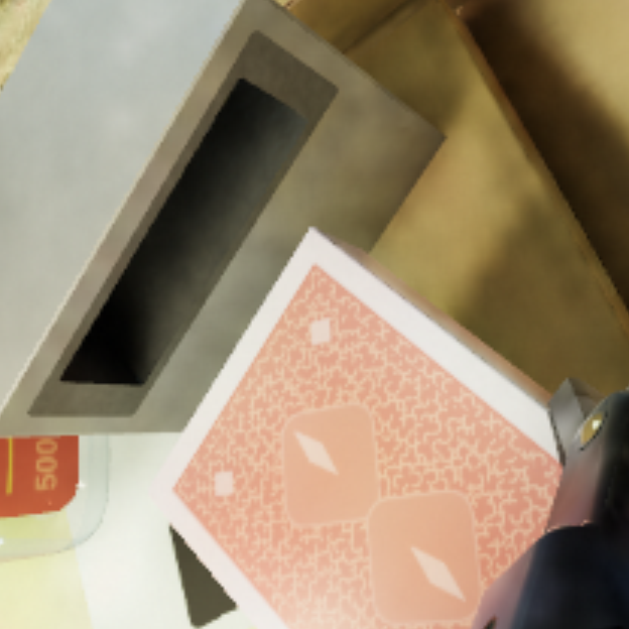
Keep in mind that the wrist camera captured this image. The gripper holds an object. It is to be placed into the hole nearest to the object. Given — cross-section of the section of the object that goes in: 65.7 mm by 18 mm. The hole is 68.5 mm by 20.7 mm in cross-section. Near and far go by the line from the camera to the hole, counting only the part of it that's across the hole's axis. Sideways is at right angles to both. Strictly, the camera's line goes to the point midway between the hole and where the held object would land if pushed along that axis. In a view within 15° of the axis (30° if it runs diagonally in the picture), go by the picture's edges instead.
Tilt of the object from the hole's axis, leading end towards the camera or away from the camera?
Away
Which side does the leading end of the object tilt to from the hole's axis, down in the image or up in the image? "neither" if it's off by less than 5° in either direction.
neither
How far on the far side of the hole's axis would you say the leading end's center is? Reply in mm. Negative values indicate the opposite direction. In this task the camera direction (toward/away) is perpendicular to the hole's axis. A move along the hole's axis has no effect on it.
+20.2
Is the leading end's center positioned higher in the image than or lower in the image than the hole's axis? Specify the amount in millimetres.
7.8 mm lower
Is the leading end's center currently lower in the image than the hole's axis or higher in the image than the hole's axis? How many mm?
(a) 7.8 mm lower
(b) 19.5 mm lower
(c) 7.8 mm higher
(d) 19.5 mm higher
a
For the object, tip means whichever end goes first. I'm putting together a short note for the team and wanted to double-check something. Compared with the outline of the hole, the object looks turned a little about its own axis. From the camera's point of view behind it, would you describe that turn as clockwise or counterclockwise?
Clockwise
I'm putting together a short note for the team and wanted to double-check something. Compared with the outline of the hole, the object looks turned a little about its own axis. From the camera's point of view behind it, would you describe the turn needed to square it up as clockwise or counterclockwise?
Counterclockwise
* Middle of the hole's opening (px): [186, 247]
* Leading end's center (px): [254, 367]
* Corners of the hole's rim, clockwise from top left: [240, 76], [310, 119], [143, 386], [55, 381]
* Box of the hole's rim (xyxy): [55, 76, 310, 386]
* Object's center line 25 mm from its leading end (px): [329, 438]
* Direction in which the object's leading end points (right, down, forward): [-0.72, -0.55, 0.43]
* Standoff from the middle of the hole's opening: 18.1 mm
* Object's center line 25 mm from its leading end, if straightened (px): [330, 443]
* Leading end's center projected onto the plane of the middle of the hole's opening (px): [205, 318]
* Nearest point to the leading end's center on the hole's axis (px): [241, 298]
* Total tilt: 4°
